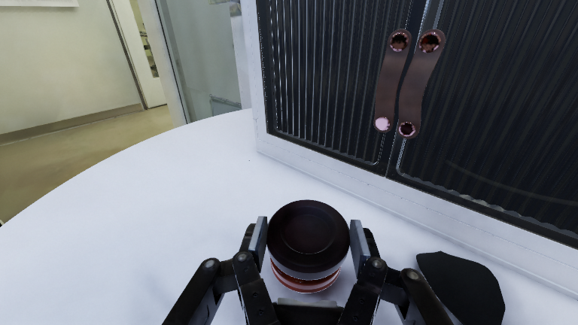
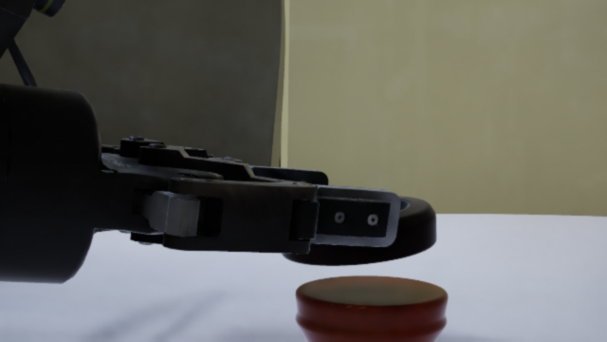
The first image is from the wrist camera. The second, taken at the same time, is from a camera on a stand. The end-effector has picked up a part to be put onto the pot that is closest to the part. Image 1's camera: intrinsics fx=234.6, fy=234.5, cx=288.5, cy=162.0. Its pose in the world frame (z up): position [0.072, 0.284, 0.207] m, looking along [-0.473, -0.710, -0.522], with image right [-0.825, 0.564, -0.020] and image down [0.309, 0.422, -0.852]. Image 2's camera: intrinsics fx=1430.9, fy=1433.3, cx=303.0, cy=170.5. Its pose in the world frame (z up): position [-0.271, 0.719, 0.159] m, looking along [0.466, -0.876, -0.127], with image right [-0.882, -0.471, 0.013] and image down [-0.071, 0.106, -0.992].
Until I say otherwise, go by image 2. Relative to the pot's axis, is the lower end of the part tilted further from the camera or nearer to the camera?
further
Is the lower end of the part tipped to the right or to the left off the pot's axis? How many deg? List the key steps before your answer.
Lower end at (358, 247)
10 mm back along its center line: (356, 224)
If it were straight, that would be at (359, 224)
The difference has a component of 2.5 px to the left
At about 2.38 px/mm, that's 2.5 / 2.38 = 1.1 mm
Its top leans asin(1.1 / 10) = 6° that way, so its lower end points to the right
Answer: right, 6 degrees
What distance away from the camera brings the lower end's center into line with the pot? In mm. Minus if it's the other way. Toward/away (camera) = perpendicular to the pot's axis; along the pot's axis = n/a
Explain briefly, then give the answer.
Image 2: lower end at (358, 247), pot at (371, 289)
Image 1: lower end at (307, 240), pot at (305, 248)
Let g be the gap along the axis, d the offset away from image 2's camera, and s the offset to the right in image 2
s ≈ -5.8 mm
In image 2 it looks 17.5 mm out along the axis: 0.98 g + 0.21 d = 17.5
In image 1 it looks 1.0 mm across the axis (right is positive): -0.9 d + 0.43 s = 1.0
Solving: g = 18.7 mm, d = -3.9 mm
Answer: 3.9
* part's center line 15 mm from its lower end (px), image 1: (307, 229)
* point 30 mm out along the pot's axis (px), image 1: (306, 224)
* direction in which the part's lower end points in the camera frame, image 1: [0.04, 0.79, 0.61]
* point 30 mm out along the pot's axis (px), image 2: (373, 220)
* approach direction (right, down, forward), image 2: [-0.01, 0.99, 0.13]
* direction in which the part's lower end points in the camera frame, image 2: [0.09, 0.98, 0.16]
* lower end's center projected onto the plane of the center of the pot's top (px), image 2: (358, 291)
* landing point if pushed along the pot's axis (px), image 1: (306, 255)
